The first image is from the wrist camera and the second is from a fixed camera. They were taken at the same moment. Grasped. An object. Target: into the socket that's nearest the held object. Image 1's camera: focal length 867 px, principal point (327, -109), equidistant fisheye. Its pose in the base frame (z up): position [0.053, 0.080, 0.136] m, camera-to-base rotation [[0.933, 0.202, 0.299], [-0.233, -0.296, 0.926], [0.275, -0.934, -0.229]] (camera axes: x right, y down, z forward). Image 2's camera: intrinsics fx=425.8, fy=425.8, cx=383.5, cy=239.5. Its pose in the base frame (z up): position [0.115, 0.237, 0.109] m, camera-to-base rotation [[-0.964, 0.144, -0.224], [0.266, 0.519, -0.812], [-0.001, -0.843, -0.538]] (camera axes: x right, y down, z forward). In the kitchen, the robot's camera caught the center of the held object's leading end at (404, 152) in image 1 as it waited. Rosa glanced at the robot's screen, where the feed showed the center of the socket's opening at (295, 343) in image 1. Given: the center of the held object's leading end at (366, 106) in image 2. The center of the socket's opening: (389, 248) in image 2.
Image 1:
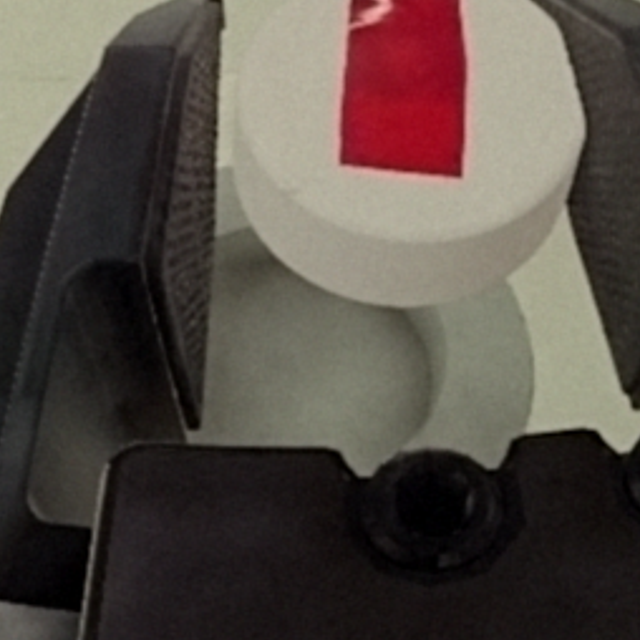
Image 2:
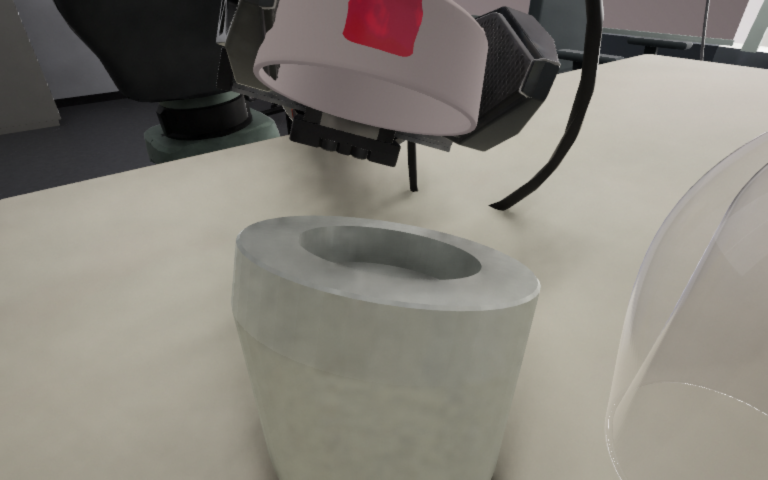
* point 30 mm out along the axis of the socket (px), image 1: (316, 217)
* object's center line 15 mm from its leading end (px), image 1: (415, 75)
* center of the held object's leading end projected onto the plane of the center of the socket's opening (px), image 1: (370, 278)
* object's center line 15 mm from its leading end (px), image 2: (384, 22)
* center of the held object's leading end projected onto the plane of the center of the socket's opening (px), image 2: (345, 256)
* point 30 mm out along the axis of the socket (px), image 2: (412, 111)
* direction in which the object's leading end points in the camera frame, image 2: [-0.22, 0.97, 0.09]
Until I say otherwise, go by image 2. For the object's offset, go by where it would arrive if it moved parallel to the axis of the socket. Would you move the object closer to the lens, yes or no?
No
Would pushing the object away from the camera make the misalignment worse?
No
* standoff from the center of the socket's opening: 29 mm
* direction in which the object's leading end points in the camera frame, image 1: [-0.01, 0.76, 0.64]
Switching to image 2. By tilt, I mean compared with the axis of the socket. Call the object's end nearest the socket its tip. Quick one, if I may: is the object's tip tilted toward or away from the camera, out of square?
Toward
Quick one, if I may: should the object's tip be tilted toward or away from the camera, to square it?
Away
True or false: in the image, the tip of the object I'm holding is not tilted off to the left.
False
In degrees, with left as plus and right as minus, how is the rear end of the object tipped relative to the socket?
-4°
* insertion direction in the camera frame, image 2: [-0.15, 0.96, 0.23]
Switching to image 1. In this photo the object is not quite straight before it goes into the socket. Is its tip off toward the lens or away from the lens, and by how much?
Away from the lens, 8°
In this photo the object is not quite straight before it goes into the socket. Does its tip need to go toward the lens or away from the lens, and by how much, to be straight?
Toward the lens, 8°
